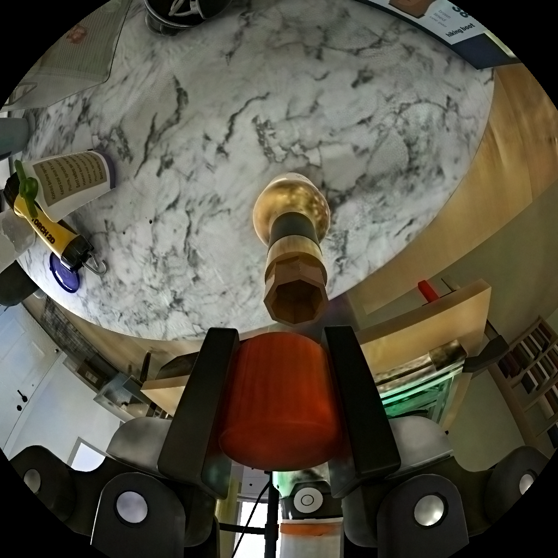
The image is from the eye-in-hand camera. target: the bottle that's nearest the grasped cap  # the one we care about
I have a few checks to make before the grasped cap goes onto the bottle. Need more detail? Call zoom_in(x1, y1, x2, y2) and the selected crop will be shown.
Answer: zoom_in(160, 220, 460, 520)
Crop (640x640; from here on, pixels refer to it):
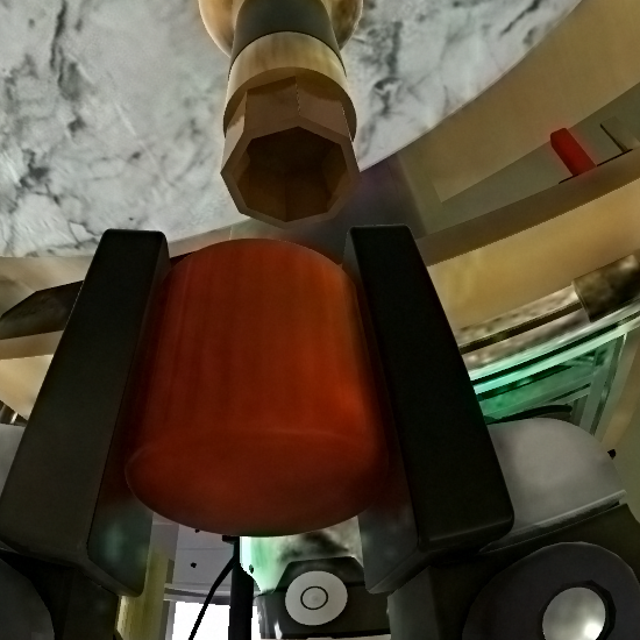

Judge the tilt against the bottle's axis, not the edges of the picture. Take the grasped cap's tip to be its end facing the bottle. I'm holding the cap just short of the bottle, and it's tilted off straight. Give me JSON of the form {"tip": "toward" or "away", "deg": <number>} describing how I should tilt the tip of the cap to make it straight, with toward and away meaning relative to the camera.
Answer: {"tip": "toward", "deg": 10}

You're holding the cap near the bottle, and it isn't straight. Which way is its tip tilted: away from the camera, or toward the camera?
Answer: away

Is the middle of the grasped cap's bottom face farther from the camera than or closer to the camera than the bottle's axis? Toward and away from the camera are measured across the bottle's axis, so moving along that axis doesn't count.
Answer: farther

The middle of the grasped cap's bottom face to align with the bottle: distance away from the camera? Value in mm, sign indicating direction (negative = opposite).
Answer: -5.9

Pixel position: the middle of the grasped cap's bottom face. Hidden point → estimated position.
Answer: (259,320)

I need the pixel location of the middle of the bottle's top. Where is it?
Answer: (292,178)

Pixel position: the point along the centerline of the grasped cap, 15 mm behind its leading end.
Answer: (257,431)

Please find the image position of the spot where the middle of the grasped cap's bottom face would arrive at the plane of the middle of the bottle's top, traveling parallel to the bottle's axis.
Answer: (262,212)

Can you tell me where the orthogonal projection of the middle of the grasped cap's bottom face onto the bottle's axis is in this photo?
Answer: (298,287)

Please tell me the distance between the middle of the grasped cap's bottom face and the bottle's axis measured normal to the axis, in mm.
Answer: 7.2

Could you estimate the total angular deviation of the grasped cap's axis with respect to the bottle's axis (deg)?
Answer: 10
